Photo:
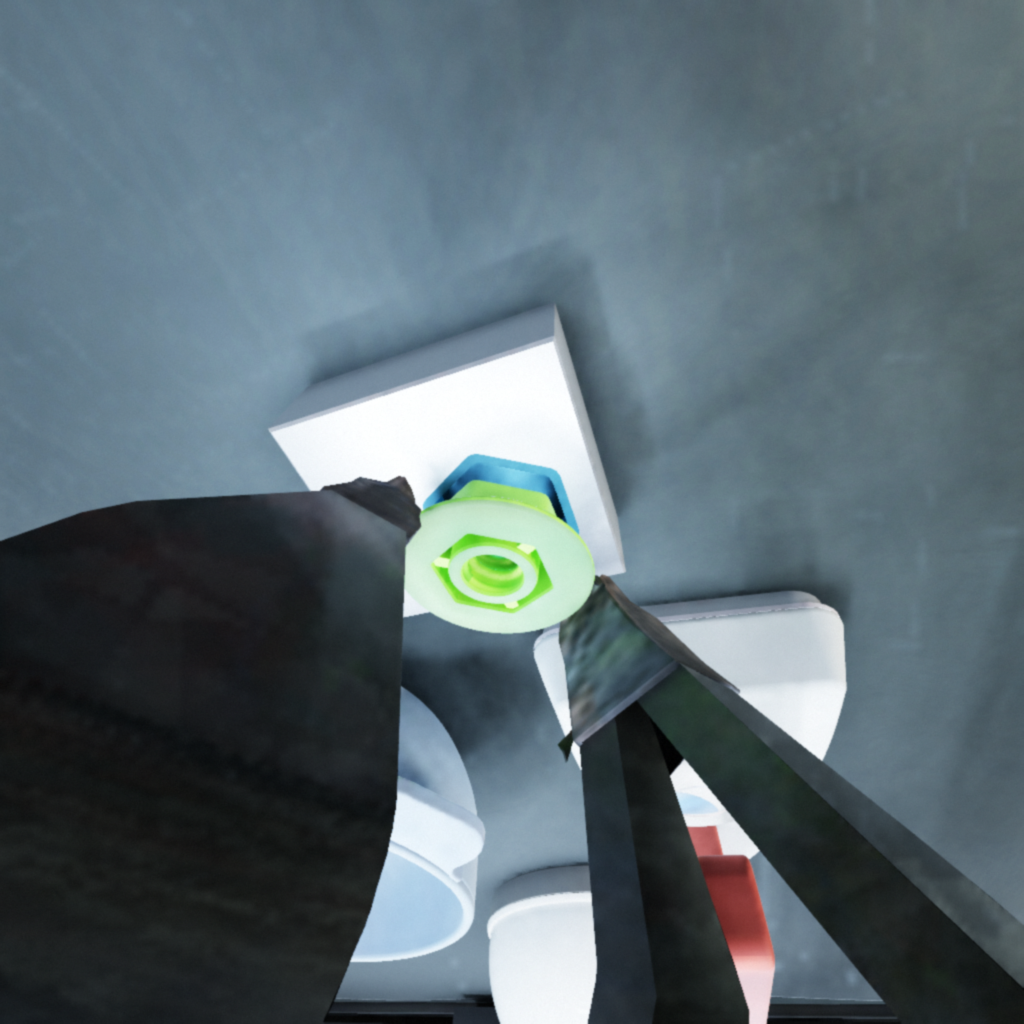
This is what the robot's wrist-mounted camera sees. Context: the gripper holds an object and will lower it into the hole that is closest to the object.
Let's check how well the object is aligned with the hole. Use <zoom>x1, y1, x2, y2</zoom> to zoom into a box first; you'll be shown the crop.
<zoom>360, 380, 600, 620</zoom>
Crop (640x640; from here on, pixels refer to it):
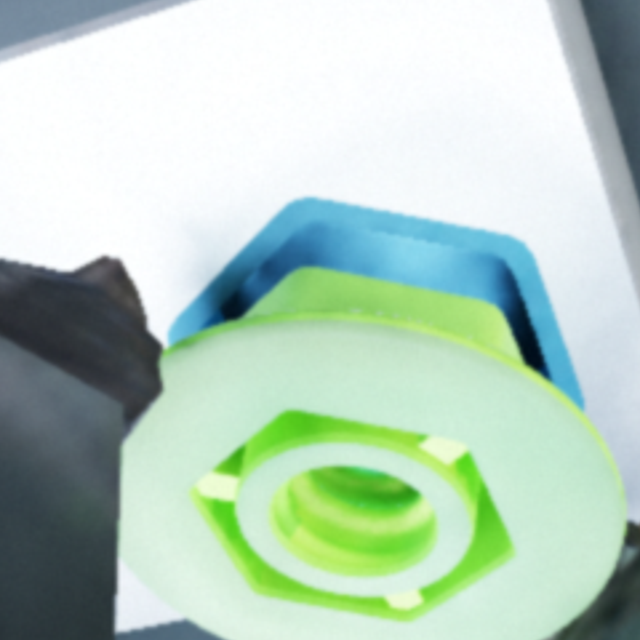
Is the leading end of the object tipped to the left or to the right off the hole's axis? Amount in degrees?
1° right
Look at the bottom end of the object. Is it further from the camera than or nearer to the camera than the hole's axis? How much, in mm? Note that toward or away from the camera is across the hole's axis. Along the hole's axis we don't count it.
0.3 mm further
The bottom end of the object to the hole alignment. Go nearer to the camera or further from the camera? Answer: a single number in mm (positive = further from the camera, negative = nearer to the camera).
-0.3
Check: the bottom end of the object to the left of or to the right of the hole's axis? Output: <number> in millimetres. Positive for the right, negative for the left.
-0.1
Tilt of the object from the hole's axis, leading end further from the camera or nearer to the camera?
Nearer
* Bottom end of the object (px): (372, 400)
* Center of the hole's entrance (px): (377, 374)
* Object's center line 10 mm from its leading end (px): (356, 502)
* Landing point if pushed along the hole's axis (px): (376, 376)
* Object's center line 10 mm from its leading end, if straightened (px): (360, 490)
